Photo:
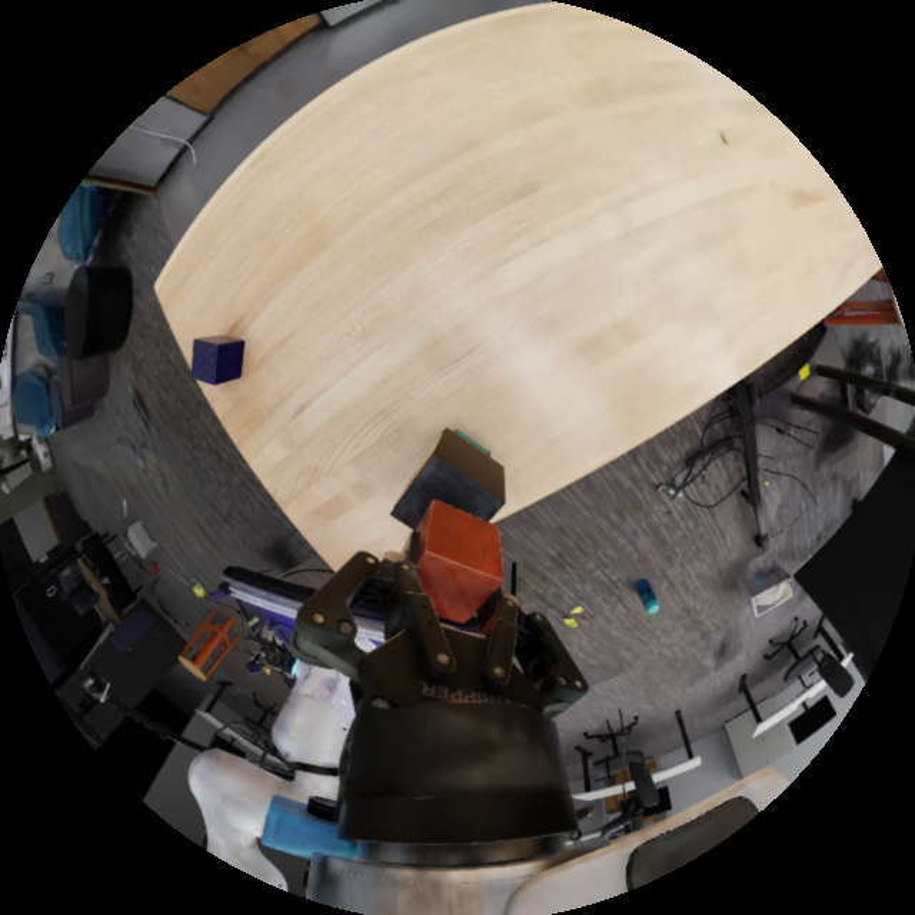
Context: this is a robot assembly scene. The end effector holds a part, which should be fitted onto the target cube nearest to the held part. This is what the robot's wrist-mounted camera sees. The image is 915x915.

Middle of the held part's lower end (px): [451, 537]
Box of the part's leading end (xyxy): [405, 497, 499, 570]
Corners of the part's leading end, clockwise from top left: [433, 497], [499, 525], [465, 570], [405, 547]
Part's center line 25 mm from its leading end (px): [449, 562]
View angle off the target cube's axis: 32 degrees
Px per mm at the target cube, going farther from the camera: 1.1
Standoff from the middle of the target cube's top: 25.5 mm
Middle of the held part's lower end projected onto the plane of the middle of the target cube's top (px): [455, 518]
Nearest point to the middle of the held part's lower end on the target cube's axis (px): [439, 528]

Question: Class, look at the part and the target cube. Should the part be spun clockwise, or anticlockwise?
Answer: clockwise

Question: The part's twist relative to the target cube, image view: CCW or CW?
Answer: CCW

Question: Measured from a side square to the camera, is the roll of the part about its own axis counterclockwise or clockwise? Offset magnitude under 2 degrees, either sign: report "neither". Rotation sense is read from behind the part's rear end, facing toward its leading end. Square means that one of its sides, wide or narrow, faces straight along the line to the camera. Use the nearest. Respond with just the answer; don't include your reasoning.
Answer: Clockwise

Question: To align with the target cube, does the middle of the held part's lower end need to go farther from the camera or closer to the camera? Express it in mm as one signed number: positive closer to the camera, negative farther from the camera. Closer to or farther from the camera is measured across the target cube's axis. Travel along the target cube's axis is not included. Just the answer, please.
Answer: 5.4

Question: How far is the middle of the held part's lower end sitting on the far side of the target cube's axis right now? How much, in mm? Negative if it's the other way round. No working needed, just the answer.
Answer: 5.4

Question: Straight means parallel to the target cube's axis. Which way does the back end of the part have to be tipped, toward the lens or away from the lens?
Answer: Toward the lens

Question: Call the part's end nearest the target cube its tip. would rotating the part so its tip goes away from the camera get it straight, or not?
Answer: yes

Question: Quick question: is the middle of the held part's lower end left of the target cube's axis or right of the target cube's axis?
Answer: Right

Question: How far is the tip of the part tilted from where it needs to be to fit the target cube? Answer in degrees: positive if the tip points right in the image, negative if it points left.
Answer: -6°

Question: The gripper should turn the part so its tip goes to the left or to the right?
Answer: So the tip goes to the right.
